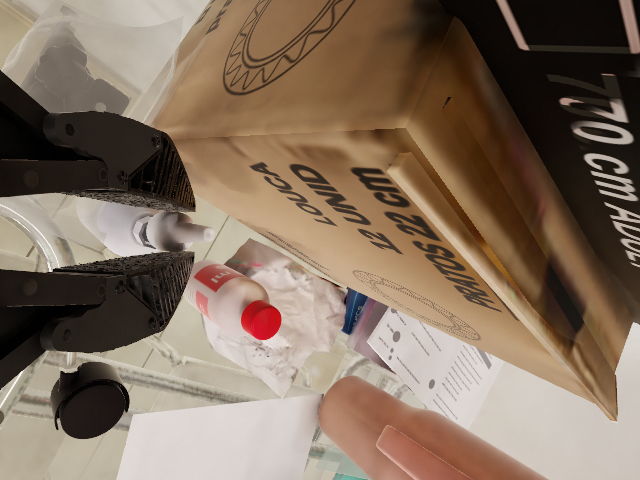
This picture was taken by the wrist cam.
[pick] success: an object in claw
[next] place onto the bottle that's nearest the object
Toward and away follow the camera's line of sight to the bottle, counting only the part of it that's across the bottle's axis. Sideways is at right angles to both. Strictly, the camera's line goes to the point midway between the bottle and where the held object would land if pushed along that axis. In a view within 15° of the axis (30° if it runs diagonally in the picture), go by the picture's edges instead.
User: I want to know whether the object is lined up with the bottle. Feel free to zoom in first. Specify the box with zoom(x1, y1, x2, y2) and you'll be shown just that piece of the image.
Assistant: zoom(120, 190, 220, 290)
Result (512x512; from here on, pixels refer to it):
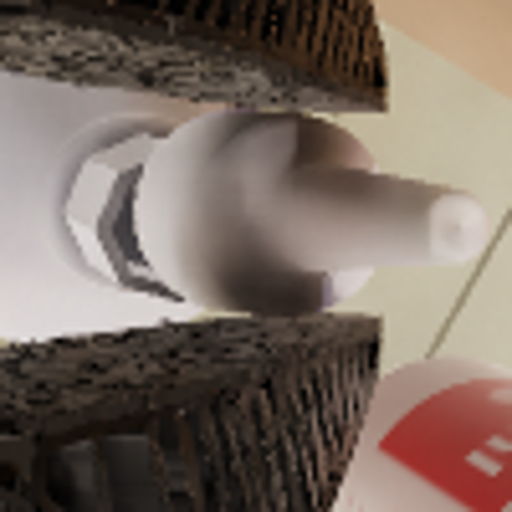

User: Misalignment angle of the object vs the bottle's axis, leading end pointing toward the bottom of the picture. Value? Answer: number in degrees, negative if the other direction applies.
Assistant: +10

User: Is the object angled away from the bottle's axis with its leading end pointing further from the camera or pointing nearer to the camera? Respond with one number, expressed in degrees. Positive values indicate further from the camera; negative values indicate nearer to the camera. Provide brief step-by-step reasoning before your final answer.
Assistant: Leading end at (232, 210)
30 mm back along its center line: (387, 221)
If it were straight, that would be at (344, 267)
The difference has a component of 15.6 px further from the camera
At about 11.24 px/mm, that's 15.6 / 11.24 = 1.4 mm
Its back end leans asin(1.4 / 30) = 3° that way, so its leading end points nearer to the camera
=> -3

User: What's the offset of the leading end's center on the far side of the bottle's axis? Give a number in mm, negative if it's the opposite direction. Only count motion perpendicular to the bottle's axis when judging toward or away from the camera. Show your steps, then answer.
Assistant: Leading end at (232, 210), bottle at (177, 226)
Gap along the axis ≈ 1.7 mm
Pushed straight on, it lands at (226, 208)
Its miss has a component of 32.3 px further from the camera
Scale that way ≈ 10.47 px/mm
Offset = 32.3 / 10.47 = 3.1 mm
=> +3.1

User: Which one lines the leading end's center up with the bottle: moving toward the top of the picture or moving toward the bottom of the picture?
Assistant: down

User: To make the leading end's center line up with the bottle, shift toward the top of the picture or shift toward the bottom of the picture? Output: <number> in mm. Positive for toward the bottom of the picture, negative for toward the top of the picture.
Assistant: +3.8
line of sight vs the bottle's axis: 19 degrees
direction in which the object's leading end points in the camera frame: [-0.72, -0.05, 0.70]
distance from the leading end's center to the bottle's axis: 4.9 mm
